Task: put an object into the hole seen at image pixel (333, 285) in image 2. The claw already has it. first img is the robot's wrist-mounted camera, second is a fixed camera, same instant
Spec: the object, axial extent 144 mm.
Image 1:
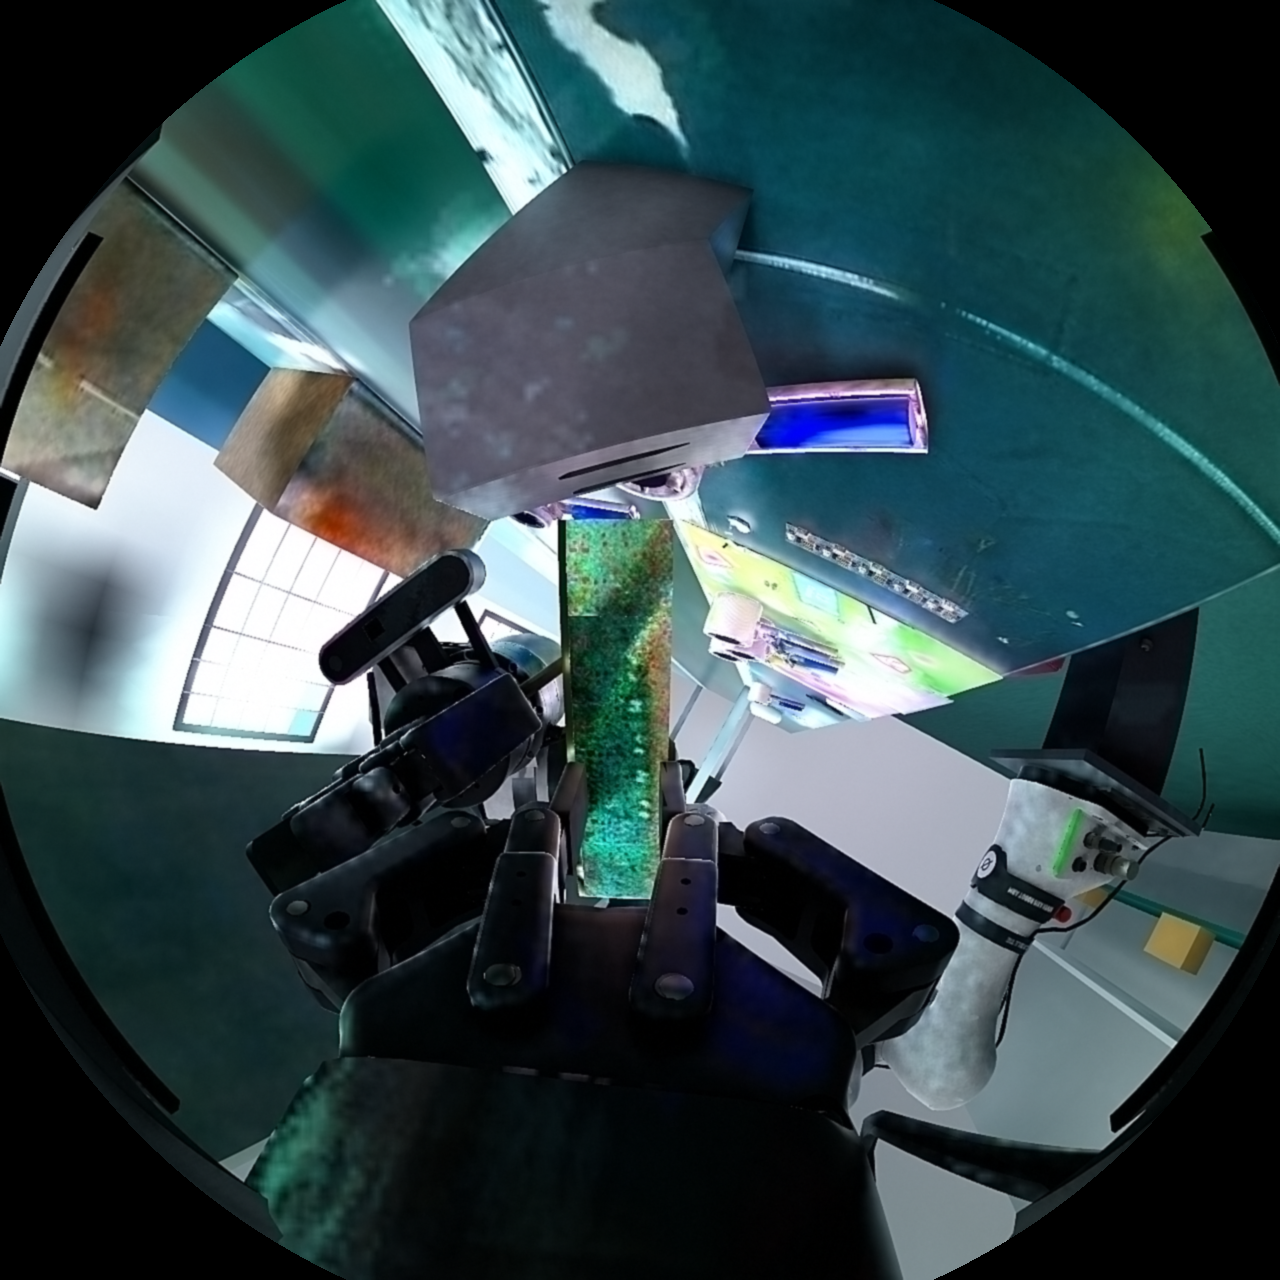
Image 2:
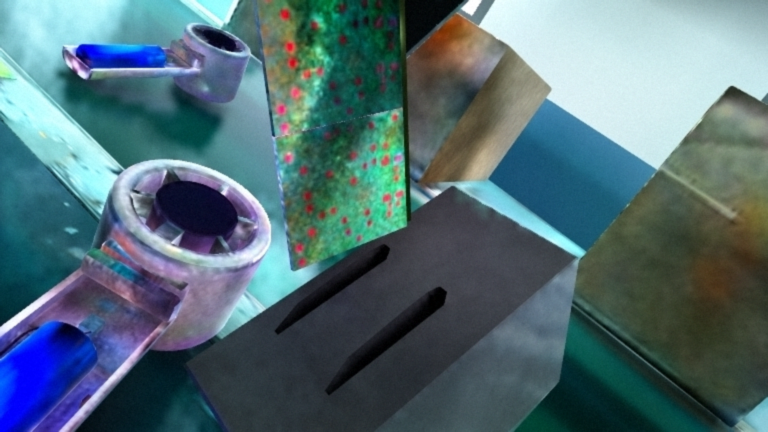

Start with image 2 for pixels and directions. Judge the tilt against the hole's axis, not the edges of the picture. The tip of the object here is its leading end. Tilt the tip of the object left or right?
Right

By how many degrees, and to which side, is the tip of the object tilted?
8.5° to the left

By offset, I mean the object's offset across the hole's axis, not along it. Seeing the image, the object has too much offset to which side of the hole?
The right

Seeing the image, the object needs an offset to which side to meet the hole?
The left

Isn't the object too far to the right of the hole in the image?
Yes

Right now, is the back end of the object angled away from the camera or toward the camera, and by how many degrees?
Away from the camera, 15.6 degrees
